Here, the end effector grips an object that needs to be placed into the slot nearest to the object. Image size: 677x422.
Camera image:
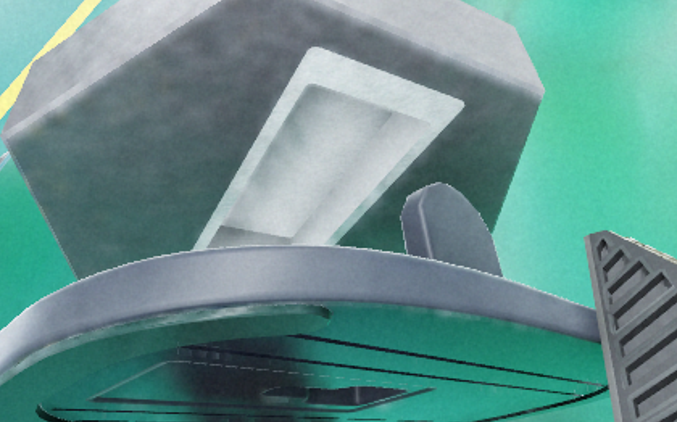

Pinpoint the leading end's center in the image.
(330, 249)

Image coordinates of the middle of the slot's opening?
(298, 203)

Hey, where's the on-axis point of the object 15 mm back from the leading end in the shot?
(335, 319)

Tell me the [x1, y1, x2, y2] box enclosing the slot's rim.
[196, 81, 433, 278]

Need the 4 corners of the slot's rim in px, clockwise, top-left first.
(308, 81), (433, 123), (292, 278), (196, 264)

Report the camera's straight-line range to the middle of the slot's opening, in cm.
11.9 cm

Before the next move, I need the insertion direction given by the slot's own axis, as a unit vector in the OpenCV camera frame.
[-0.11, -0.77, 0.62]

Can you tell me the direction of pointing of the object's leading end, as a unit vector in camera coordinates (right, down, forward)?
[-0.11, -0.82, 0.56]

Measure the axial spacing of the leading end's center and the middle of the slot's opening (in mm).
14

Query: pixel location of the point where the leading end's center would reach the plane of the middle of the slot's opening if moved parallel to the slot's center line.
(325, 194)

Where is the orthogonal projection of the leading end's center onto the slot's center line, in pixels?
(300, 258)

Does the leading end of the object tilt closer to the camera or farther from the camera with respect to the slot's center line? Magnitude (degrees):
5° closer

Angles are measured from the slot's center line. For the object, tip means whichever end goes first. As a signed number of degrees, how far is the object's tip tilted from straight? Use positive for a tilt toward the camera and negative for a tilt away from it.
+5°

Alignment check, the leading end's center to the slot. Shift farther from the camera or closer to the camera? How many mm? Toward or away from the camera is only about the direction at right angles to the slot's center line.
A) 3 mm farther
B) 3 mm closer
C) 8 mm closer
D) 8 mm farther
A

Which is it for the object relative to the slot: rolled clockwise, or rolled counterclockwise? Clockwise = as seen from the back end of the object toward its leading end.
Clockwise
